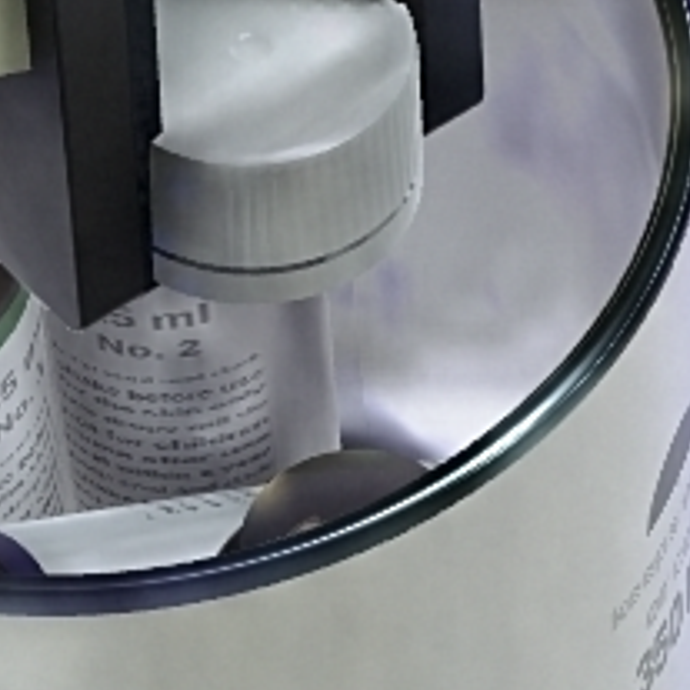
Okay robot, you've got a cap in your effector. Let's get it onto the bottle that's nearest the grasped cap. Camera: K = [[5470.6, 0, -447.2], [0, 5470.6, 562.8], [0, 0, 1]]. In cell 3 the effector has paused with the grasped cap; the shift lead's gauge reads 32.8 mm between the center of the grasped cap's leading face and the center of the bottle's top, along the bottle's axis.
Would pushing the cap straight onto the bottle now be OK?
No. Swing the cap's upper end 3° left and 3° closer to the camera, pivoting on its lower end. Shift the cap 0.0039 m right and 0.0059 m closer to the camera. Then slide it straight on.

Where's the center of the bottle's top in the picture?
(353, 540)

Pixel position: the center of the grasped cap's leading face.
(256, 185)

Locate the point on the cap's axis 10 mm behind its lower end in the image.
(253, 81)

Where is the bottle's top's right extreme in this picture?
(469, 527)

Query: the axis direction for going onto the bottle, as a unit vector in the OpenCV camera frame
[0.18, 0.58, 0.79]

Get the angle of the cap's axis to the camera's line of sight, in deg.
42°

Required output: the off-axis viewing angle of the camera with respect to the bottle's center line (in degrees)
36°

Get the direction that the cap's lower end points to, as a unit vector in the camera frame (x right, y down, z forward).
[0.12, 0.62, 0.77]

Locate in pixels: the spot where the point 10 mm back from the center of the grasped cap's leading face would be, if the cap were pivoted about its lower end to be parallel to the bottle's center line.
(245, 87)
